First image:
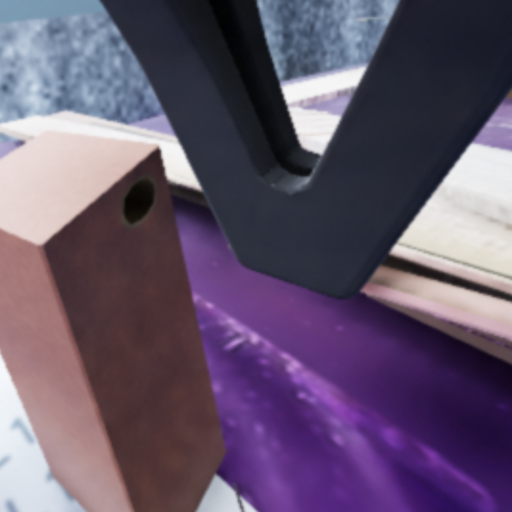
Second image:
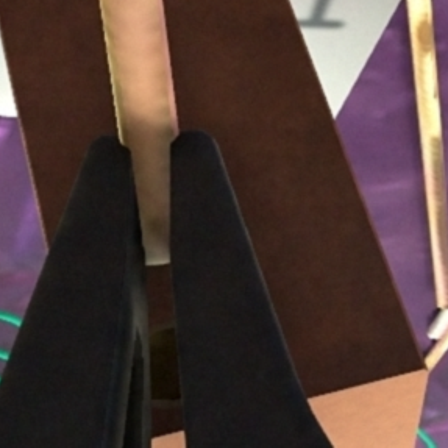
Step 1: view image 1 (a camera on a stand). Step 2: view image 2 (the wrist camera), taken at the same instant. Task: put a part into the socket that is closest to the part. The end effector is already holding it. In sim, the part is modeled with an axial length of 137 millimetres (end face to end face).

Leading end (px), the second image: (164, 250)
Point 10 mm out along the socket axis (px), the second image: (169, 314)

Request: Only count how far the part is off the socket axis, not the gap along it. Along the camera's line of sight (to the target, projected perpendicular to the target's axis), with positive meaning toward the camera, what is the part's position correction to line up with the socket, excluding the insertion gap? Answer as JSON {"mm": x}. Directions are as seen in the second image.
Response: {"mm": 2.2}

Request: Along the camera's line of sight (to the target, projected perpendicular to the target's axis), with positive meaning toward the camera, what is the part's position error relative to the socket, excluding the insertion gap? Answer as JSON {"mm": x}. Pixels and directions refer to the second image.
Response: {"mm": -2.2}

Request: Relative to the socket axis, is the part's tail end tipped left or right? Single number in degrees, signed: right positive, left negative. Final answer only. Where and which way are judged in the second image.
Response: -1.5

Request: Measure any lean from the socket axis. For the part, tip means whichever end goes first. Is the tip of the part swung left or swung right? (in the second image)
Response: It's swung right.
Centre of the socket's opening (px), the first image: (139, 200)
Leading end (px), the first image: (235, 237)
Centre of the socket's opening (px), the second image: (174, 363)
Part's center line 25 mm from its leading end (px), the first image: (453, 303)
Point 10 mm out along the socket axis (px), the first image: (188, 212)

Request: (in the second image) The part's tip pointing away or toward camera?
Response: toward
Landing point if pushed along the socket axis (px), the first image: (140, 211)
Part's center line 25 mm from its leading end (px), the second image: (141, 75)
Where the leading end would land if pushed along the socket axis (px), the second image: (172, 342)
